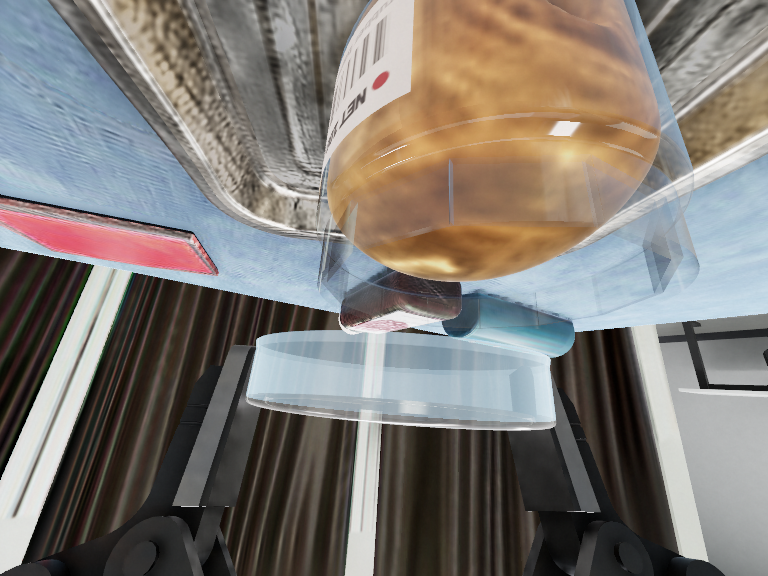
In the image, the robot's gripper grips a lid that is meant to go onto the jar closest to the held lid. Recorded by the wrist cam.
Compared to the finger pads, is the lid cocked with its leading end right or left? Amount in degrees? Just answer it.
right, 0.8 degrees

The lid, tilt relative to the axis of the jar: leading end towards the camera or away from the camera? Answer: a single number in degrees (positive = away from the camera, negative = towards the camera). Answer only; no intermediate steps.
1.2

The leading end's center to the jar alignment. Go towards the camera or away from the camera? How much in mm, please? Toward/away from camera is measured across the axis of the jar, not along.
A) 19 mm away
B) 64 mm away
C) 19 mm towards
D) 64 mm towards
C

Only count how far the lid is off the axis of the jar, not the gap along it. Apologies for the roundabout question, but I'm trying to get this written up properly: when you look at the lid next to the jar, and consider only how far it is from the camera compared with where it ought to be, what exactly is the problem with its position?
It's too far from the camera
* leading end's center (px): [398, 357]
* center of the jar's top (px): [472, 300]
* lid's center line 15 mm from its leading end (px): [395, 409]
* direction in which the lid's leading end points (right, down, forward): [0.07, -0.94, 0.34]
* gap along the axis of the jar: 14 mm
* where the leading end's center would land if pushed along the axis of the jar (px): [400, 315]
